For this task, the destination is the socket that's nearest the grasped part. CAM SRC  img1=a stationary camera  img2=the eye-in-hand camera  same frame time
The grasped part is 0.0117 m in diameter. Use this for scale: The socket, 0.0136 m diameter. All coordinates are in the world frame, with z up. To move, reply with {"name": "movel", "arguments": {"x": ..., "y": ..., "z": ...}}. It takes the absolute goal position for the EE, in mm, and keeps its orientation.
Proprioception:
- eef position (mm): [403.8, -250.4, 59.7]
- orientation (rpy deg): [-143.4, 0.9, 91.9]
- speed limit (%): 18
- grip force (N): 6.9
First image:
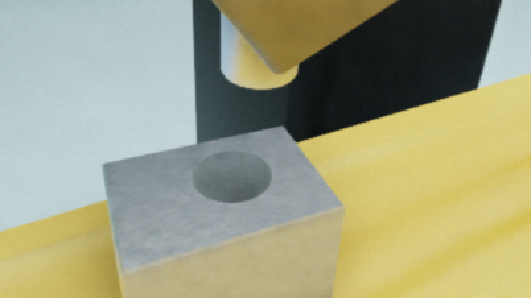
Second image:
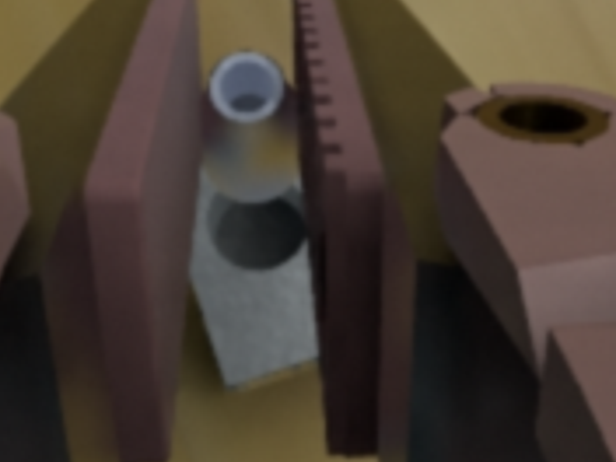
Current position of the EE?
[403.8, -250.4, 59.7]

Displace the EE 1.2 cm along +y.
{"name": "movel", "arguments": {"x": 403.8, "y": -238.4, "z": 59.7}}
